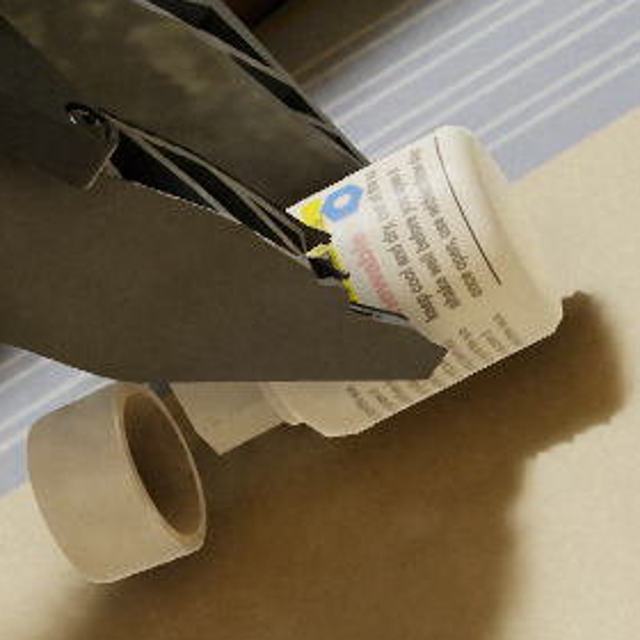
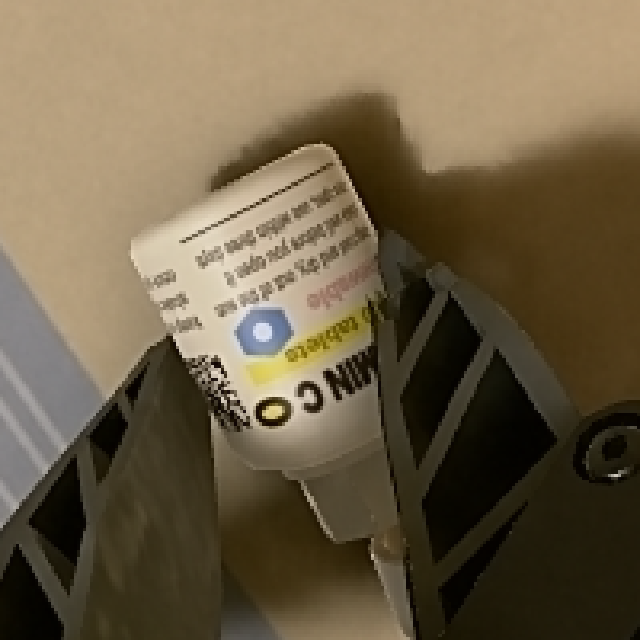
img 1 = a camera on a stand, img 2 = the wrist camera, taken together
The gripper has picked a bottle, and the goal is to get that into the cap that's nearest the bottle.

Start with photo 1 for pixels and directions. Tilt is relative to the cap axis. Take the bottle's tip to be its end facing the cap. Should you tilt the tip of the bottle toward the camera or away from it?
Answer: away
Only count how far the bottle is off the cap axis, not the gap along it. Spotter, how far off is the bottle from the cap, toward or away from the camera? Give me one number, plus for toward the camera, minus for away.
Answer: -3.6 mm
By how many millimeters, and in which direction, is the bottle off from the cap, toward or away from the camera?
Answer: 3.6 mm away from the camera
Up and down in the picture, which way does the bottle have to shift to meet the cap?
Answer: Down
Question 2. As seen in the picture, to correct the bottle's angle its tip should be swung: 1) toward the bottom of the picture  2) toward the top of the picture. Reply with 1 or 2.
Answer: 2
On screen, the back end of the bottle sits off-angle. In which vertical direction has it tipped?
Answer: Up
